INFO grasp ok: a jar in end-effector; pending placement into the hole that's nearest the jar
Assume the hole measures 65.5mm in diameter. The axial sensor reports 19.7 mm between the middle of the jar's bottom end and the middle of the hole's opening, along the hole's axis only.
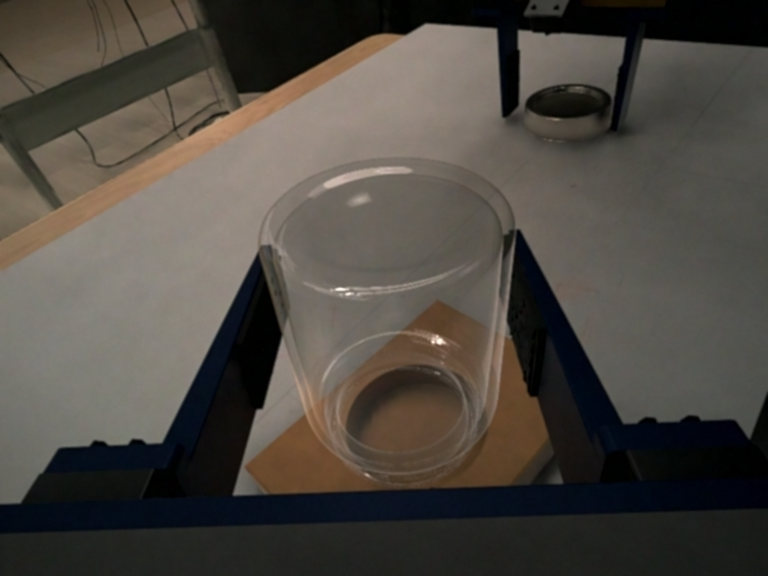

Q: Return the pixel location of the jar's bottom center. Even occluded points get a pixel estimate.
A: (402, 420)
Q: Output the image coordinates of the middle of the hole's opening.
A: (415, 420)
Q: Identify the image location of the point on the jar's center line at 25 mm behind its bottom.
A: (399, 382)
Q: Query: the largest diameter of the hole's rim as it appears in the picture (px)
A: 143
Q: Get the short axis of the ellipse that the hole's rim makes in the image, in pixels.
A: 123
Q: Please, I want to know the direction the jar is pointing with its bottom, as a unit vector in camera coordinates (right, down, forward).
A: [0.07, 0.76, 0.65]
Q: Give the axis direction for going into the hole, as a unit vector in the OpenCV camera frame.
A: [0.16, 0.73, 0.67]
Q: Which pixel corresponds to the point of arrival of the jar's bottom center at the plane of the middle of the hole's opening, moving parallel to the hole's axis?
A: (409, 445)
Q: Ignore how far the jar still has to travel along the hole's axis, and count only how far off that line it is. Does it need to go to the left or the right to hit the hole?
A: right
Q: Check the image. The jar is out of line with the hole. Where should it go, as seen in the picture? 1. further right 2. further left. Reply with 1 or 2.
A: 1
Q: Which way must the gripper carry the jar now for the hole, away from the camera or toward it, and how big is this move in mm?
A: Away from the camera, 11.6 mm.
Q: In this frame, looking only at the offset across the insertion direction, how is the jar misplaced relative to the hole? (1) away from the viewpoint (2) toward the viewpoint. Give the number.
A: 2
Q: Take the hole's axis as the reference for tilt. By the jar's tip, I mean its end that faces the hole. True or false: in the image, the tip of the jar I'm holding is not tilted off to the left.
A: False
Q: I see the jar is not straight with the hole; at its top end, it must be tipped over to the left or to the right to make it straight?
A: It must be tipped to the left.
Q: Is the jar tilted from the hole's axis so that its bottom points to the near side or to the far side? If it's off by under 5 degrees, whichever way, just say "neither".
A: neither
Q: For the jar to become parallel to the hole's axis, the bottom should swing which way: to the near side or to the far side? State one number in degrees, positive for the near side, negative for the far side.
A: -1
